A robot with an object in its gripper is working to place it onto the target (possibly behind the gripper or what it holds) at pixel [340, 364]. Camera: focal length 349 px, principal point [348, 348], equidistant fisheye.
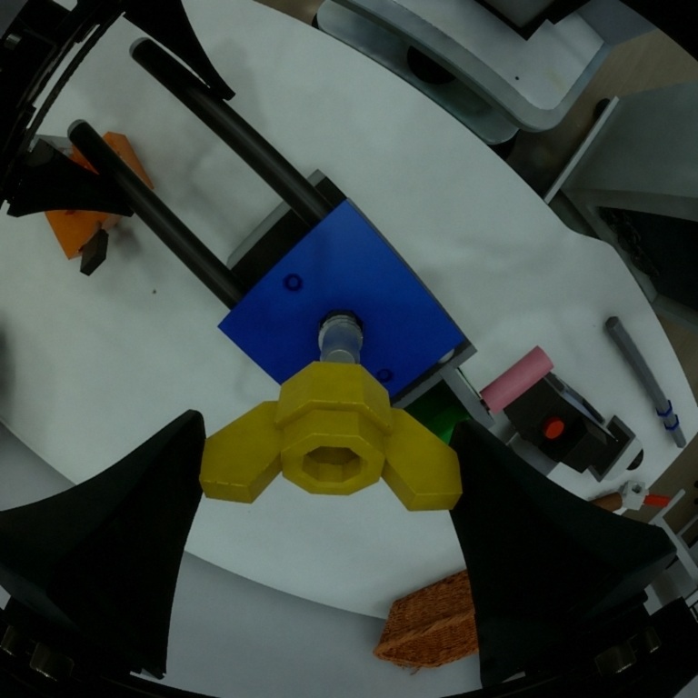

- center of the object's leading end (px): [333, 403]
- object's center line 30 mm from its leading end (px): [332, 477]
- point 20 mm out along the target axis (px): [339, 390]
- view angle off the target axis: 26°
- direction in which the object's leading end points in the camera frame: [-0.02, -0.55, 0.83]
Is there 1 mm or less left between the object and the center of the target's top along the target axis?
no
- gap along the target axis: 25 mm
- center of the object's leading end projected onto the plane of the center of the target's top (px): [335, 369]
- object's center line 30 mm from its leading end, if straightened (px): [330, 464]
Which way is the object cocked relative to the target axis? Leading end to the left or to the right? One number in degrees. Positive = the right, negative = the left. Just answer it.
-1
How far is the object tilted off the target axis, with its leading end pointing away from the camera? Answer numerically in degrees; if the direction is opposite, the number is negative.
-10
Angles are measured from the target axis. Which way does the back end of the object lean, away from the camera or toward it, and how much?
Away from the camera, 10 degrees.
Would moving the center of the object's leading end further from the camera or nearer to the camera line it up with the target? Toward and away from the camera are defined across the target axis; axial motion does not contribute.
nearer
